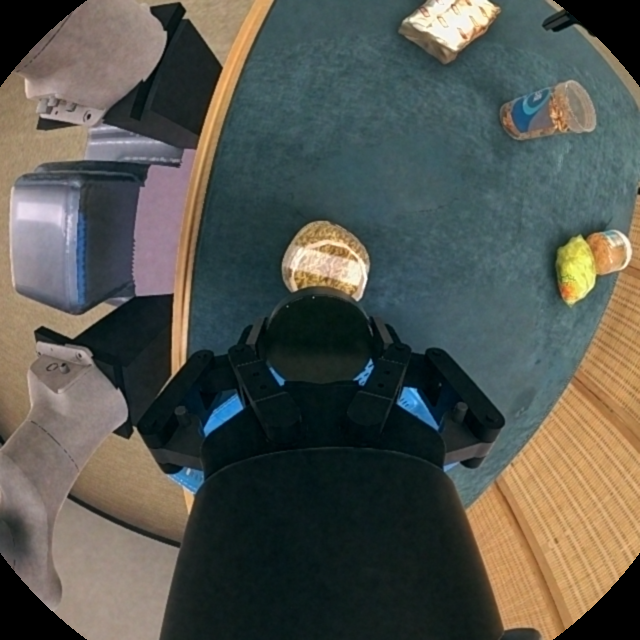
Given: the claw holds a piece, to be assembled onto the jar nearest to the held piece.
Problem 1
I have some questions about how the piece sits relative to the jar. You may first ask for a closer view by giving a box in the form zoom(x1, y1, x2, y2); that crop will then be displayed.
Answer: zoom(240, 220, 440, 420)
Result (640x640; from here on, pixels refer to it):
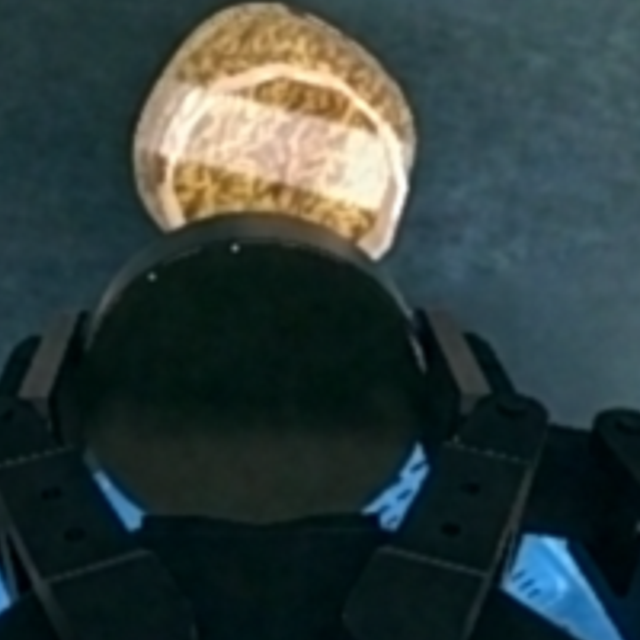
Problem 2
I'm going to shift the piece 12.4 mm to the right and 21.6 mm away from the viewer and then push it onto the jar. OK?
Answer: No. That move goes the wrong way. Move the piece 12.4 mm to the right and 21.6 mm toward the viewer. Then slide it straight on.
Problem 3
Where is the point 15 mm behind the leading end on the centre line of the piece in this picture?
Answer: x=253, y=402
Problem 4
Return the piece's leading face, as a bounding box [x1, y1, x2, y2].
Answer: [90, 208, 412, 497]
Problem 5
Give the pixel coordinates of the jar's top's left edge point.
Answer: x=164, y=210
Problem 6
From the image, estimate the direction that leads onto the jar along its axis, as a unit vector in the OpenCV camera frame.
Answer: [-0.04, -0.40, 0.92]
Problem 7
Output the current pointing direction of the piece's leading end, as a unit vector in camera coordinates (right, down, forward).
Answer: [-0.02, -0.41, 0.91]
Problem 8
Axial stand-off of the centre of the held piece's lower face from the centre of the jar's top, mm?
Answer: Unclear at this size: roughly 34 to 56 mm. A closer look would help.
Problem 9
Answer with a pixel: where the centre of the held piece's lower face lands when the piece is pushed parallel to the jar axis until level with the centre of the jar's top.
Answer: x=246, y=284
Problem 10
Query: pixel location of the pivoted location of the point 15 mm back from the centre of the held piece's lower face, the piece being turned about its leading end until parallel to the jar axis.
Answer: x=254, y=401
